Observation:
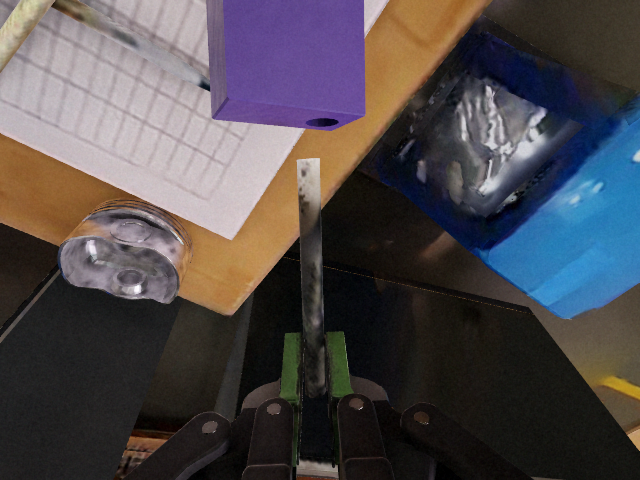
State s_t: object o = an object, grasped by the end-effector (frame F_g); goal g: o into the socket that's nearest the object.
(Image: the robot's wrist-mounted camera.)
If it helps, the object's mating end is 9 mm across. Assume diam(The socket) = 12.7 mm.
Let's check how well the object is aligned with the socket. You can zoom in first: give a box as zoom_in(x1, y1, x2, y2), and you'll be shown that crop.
zoom_in(200, 90, 380, 270)
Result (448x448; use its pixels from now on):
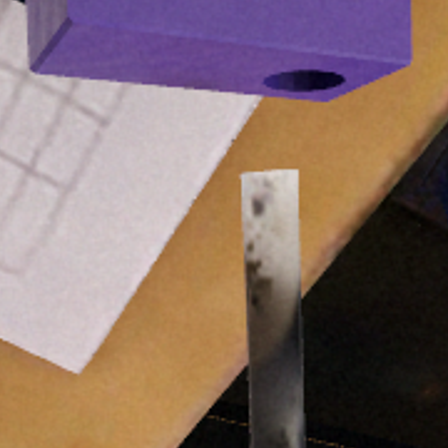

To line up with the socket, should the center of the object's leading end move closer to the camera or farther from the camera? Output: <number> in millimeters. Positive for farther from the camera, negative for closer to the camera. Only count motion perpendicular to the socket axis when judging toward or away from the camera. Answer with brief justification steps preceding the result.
Leading end at (269, 171), socket at (303, 81)
Gap along the axis ≈ 13.2 mm
Pushed straight in, it lands at (266, 85)
Its miss has a component of 3.0 px farther from the camera
Scale that way ≈ 1.65 px/mm
Offset = 3.0 / 1.65 = 1.8 mm
Answer: -1.8

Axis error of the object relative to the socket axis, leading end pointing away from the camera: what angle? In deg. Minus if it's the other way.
-5
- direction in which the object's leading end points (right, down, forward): [-0.03, -0.98, -0.17]
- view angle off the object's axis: 87 deg
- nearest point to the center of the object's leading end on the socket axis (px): (305, 168)
